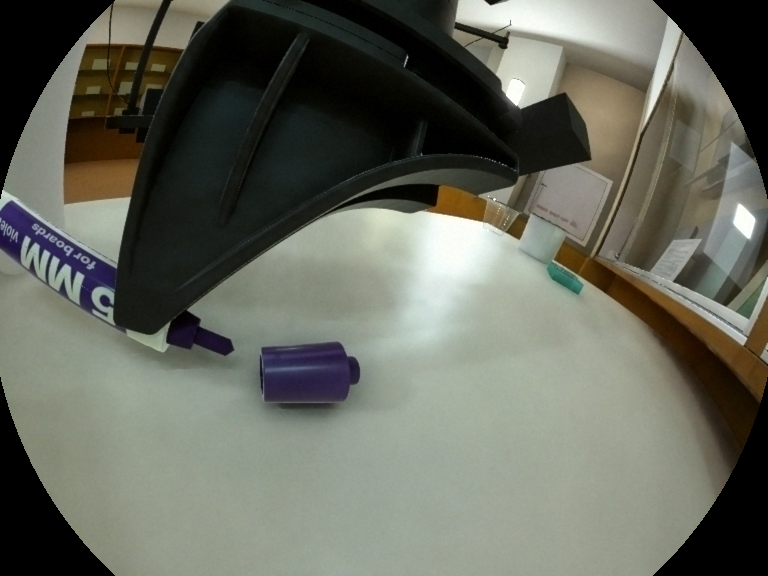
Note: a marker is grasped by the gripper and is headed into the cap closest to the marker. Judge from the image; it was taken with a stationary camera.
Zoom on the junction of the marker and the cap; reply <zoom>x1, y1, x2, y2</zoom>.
<zoom>170, 280, 330, 440</zoom>
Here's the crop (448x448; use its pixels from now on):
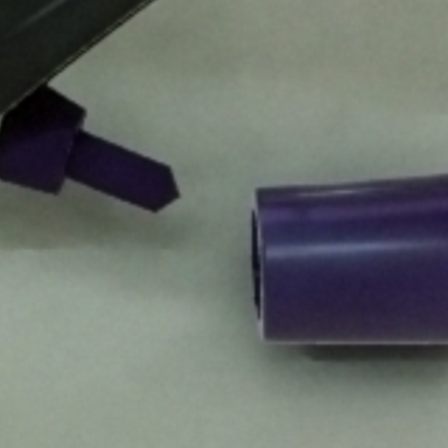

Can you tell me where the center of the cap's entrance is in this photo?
[255, 264]

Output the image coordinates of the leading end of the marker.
[181, 196]

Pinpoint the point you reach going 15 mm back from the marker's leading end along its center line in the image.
[44, 140]

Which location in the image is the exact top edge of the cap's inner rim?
[253, 207]

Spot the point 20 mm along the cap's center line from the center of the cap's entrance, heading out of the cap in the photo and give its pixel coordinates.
[58, 260]

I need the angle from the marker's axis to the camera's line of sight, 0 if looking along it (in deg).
86°

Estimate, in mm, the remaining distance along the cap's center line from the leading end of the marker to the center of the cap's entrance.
7.4 mm

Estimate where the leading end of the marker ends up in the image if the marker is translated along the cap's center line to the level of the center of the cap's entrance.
[251, 197]

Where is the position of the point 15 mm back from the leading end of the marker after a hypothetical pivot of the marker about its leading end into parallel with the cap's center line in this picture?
[38, 190]

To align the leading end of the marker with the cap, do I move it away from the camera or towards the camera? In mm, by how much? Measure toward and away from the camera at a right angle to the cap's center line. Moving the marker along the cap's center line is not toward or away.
Unclear from this view: somewhere between 4.0 mm towards and 10.0 mm away. A closer look or another angle would help.

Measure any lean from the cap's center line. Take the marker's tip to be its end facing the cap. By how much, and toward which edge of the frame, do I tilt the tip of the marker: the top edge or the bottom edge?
18° toward the top edge

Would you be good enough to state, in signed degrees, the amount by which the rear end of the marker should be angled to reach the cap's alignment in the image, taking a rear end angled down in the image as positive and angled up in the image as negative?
+18°

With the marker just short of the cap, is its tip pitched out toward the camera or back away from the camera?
Back away from the camera

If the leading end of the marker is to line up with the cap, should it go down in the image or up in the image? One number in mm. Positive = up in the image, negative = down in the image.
-6.7
